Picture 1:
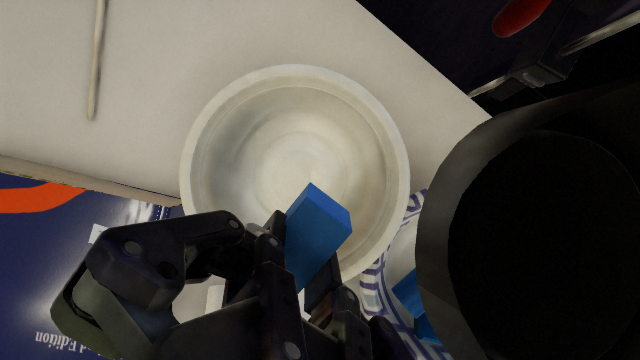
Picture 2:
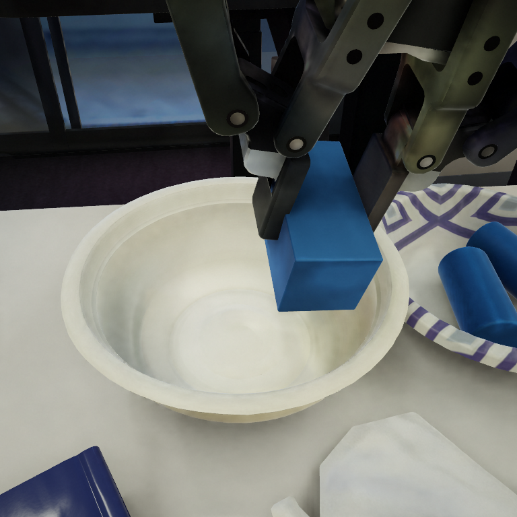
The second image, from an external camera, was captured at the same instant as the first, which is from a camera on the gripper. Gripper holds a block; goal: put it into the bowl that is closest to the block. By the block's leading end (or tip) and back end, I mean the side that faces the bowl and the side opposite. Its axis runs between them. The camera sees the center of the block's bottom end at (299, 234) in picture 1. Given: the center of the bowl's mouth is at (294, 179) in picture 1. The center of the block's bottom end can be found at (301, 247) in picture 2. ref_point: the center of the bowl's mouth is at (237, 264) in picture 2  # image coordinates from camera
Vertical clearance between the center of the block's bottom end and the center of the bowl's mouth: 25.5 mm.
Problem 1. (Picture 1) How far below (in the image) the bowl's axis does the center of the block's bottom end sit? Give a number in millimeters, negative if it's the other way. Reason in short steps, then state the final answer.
Leading end at (299, 234), bowl at (294, 179)
Gap along the axis ≈ 25.5 mm
Pushed straight in, it lands at (300, 227)
Its miss has a component of 47.6 px down in the image
Scale that way ≈ 1.48 px/mm
Offset = 47.6 / 1.48 = 32.2 mm
Final answer: +32.2

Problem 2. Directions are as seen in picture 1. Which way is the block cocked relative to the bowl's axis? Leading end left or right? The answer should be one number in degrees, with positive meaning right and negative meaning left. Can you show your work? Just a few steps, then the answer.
Leading end at (299, 234)
20 mm back along its center line: (295, 249)
If it were straight, that would be at (297, 240)
The difference has a component of 1.6 px left
At about 1.85 px/mm, that's 1.6 / 1.85 = 0.9 mm
Its back end leans asin(0.9 / 20) = 3° that way, so its leading end points right
Final answer: +3

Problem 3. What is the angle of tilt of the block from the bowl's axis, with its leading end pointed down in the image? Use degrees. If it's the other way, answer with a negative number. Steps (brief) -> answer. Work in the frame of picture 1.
Leading end at (299, 234)
20 mm back along its center line: (295, 249)
If it were straight, that would be at (297, 240)
The difference has a component of 8.3 px down in the image
At about 1.84 px/mm, that's 8.3 / 1.84 = 4.5 mm
Its back end leans asin(4.5 / 20) = 13° that way, so its leading end points up in the image
Final answer: -13

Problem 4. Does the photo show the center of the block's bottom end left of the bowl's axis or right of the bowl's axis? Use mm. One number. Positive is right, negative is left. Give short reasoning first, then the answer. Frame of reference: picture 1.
Leading end at (299, 234), bowl at (294, 179)
Gap along the axis ≈ 25.5 mm
Pushed straight in, it lands at (300, 227)
Its miss has a component of 6.3 px right
Scale that way ≈ 1.48 px/mm
Offset = 6.3 / 1.48 = 4.3 mm
Final answer: +4.3

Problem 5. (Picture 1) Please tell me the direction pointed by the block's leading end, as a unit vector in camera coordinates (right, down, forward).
[0.03, -0.25, 0.97]

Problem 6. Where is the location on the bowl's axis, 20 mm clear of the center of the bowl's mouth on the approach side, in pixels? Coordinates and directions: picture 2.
(237, 229)

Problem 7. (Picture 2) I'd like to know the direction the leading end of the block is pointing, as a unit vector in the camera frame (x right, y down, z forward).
[-0.16, 0.62, 0.77]

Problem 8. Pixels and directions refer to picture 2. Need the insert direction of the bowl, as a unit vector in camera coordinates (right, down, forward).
[-0.02, 0.76, 0.65]

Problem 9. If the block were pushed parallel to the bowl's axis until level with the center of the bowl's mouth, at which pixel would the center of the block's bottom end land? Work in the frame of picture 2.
(296, 293)

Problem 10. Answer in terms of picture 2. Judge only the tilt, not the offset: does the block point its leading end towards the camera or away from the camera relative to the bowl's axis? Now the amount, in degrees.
Away, 10°

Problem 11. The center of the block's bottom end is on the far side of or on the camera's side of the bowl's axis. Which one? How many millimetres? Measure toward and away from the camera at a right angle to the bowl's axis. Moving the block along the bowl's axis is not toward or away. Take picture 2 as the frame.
Camera's side, 17.8 mm
